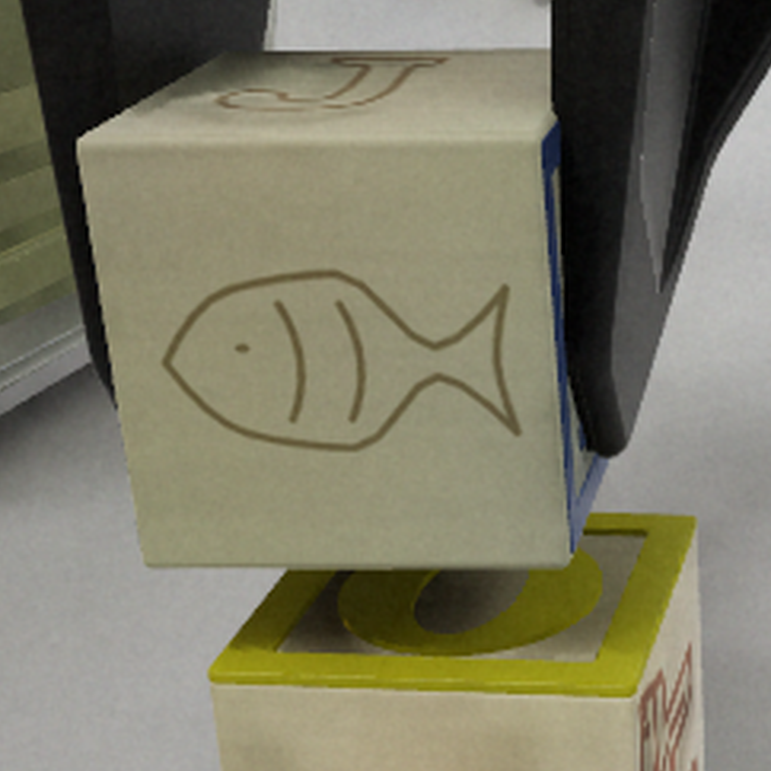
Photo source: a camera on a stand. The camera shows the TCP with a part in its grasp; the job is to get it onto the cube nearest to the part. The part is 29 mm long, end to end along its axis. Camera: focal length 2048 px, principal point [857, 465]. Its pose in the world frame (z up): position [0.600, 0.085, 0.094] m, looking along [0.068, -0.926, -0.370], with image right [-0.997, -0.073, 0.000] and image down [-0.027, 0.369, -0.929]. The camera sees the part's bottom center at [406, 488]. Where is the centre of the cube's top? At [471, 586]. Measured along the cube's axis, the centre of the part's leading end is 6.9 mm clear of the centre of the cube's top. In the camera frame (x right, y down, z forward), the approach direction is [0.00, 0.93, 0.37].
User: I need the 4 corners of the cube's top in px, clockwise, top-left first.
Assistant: [336, 503], [699, 513], [635, 687], [201, 672]
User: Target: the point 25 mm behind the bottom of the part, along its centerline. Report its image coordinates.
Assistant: [370, 150]
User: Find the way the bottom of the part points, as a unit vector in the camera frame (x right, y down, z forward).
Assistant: [0.02, 0.93, 0.37]
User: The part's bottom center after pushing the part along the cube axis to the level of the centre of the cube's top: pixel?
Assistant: [413, 574]
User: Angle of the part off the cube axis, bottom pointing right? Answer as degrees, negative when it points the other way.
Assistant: 1
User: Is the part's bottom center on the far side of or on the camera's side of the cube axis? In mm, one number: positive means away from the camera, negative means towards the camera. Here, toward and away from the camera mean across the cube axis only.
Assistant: 3.0
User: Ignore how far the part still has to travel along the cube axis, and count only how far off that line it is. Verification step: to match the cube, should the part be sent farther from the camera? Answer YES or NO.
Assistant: NO
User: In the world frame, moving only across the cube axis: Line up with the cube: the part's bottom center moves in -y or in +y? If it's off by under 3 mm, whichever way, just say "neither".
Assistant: neither
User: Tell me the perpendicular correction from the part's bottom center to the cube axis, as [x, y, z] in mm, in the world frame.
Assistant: [-4.8, 1.7, 0.0]
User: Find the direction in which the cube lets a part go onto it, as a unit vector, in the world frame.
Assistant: [0.00, 0.00, -1.00]
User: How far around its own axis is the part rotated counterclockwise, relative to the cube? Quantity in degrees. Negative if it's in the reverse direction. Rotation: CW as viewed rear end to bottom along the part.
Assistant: 2
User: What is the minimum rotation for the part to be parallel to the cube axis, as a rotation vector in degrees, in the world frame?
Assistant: [0, -1, 0]
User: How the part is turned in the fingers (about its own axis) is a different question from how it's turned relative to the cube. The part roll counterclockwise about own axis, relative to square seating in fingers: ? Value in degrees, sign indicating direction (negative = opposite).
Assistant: 0
